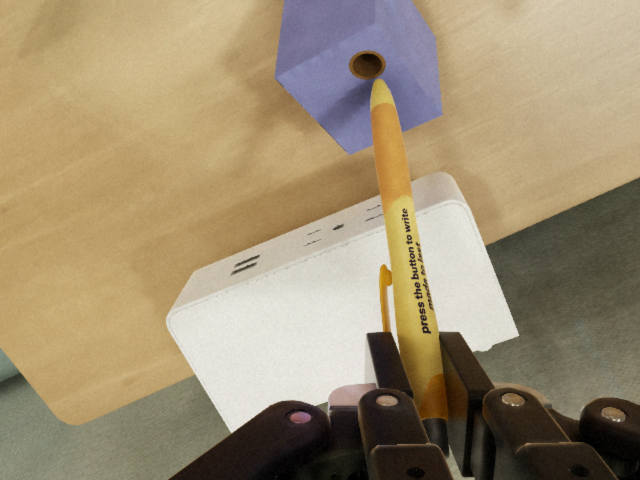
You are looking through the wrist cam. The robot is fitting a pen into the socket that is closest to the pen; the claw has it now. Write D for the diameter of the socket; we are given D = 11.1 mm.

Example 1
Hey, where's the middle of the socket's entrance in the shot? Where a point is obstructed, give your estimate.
(367, 65)

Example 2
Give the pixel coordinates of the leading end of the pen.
(378, 82)

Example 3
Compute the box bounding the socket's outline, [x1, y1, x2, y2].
[352, 53, 382, 76]

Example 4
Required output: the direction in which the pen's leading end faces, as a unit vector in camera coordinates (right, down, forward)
[-0.05, -0.82, 0.57]

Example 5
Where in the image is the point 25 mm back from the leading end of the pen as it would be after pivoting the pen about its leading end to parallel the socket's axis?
(379, 131)

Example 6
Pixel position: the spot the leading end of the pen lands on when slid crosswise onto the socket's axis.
(367, 71)

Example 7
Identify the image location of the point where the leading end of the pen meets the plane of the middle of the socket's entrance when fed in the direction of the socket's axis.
(378, 76)

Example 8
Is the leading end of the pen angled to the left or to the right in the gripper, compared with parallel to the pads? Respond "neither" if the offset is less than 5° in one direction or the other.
neither

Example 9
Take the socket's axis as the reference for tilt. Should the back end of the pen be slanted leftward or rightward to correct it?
It should be slanted leftward.

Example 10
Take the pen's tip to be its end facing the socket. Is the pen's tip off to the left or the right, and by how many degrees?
The left, 5°

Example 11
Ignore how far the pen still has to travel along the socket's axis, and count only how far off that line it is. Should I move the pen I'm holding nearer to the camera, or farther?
I should move it nearer.

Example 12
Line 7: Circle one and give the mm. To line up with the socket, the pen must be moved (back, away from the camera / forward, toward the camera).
Forward, toward the camera, 5.7 mm

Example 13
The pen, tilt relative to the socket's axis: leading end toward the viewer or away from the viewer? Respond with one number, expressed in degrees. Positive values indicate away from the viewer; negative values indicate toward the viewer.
1
